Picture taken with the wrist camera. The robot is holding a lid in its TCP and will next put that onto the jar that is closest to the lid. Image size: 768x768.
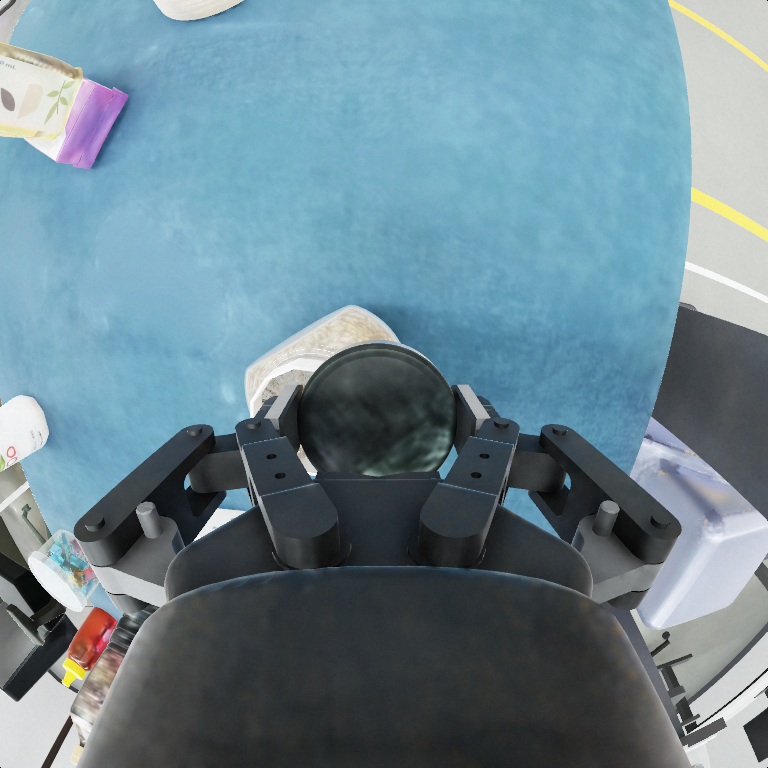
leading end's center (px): (377, 414)
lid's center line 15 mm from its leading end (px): (377, 426)
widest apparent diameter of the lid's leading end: 148 px
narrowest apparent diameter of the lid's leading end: 141 px
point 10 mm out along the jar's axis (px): (301, 435)
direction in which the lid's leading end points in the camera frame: [-0.02, -0.22, 0.98]
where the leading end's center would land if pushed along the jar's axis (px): (377, 408)

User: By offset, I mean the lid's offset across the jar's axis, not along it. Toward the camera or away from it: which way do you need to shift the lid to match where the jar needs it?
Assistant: Away

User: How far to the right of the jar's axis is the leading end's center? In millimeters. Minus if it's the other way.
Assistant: 28

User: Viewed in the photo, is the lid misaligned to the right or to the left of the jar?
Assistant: Right

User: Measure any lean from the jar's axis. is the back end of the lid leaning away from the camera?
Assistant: no

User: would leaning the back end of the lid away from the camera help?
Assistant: yes

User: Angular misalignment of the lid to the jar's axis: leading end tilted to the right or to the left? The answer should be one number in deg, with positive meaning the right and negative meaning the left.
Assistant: -1
